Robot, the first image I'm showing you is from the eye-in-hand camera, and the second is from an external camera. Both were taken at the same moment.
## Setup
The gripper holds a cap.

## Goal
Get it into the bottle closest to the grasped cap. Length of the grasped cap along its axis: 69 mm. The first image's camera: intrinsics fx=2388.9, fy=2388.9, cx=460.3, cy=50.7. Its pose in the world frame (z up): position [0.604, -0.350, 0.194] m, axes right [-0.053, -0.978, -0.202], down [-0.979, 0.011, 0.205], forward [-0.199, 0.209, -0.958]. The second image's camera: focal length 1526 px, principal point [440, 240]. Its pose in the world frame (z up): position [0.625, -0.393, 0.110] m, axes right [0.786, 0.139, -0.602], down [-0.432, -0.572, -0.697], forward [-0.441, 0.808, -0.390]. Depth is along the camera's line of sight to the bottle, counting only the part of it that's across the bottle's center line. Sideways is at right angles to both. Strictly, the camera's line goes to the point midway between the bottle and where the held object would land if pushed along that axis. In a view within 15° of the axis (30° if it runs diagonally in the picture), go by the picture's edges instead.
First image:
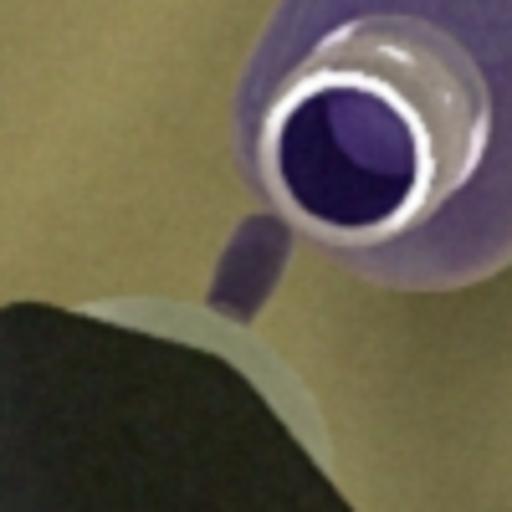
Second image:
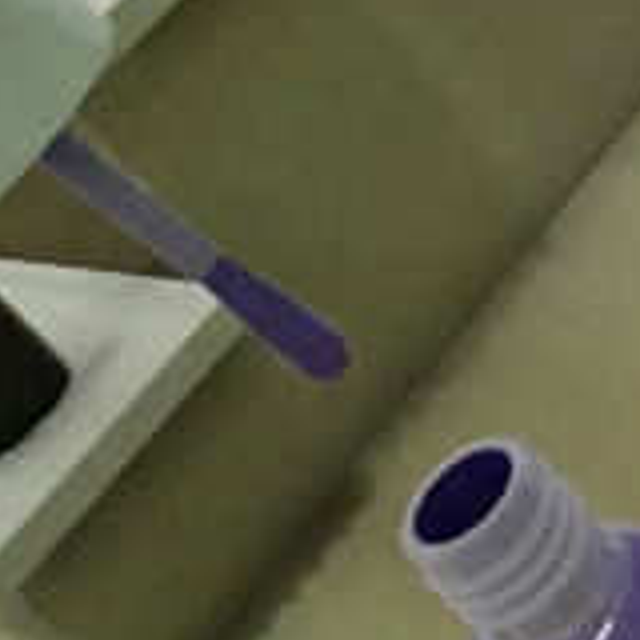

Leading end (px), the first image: [266, 235]
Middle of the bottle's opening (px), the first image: [346, 157]
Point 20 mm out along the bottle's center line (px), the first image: [257, 247]
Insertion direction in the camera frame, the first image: [0.20, -0.21, 0.96]
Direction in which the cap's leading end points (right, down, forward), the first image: [0.11, -0.31, 0.94]
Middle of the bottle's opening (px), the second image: [461, 494]
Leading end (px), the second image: [337, 366]
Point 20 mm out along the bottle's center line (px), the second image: [289, 312]
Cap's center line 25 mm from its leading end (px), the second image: [61, 152]
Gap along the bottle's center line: 13.8 mm
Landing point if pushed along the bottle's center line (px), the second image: [451, 487]
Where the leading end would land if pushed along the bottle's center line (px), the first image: [326, 175]
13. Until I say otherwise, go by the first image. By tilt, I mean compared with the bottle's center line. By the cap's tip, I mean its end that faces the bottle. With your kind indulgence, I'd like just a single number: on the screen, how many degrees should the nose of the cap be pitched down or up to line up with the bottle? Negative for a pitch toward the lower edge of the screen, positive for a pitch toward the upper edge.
-6.2°
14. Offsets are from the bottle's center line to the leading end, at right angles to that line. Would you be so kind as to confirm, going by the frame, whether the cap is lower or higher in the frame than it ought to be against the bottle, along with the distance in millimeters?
Lower, 1.2 mm
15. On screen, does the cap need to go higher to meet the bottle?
Yes
